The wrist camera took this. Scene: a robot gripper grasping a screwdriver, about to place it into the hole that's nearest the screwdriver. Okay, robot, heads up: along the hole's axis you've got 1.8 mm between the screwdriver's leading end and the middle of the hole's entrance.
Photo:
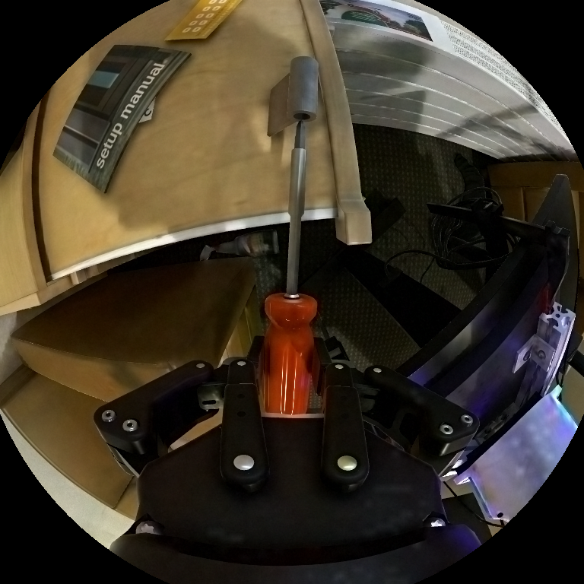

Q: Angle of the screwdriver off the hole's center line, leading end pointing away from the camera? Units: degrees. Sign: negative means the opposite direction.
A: +8

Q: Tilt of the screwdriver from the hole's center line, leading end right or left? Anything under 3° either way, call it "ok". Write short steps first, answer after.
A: Leading end at (301, 121)
50 mm back along its center line: (296, 197)
If it were straight, that would be at (297, 199)
The difference has a component of 0.6 px left
At about 1.78 px/mm, that's 0.6 / 1.78 = 0.3 mm
Its back end leans asin(0.3 / 50) = 0° that way
Final answer: ok

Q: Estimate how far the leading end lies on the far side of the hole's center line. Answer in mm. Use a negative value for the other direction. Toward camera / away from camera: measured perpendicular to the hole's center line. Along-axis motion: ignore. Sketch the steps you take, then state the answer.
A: Leading end at (301, 121), hole at (301, 116)
Gap along the axis ≈ 1.8 mm
Pushed straight in, it lands at (301, 118)
Its miss has a component of 2.1 px away from the camera
Scale that way ≈ 0.66 px/mm
Offset = 2.1 / 0.66 = 3.2 mm
Final answer: +3.2

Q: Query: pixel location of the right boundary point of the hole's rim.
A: (310, 117)

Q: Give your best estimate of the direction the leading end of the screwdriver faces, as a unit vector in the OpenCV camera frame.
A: [0.05, -0.98, -0.21]
